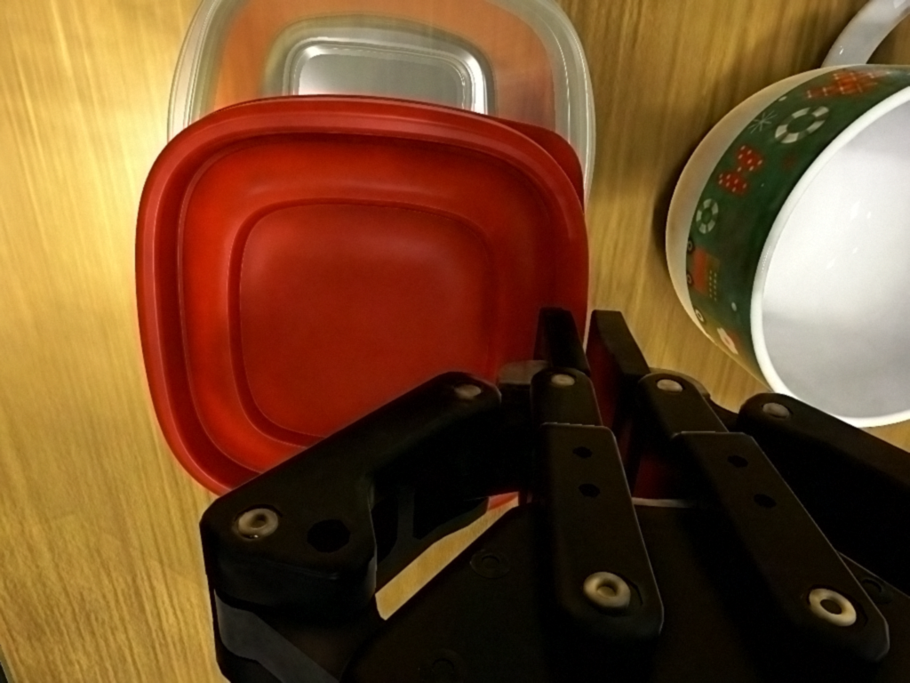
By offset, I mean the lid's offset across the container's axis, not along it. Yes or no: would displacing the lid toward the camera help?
Yes

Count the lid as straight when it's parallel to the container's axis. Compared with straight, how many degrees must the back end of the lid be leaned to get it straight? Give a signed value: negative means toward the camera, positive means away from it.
+5°

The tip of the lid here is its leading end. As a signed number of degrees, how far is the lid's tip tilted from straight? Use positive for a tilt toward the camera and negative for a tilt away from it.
-5°

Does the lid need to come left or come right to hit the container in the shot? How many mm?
Right, 16.0 mm

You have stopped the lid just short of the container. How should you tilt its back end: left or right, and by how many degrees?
Right, 8°
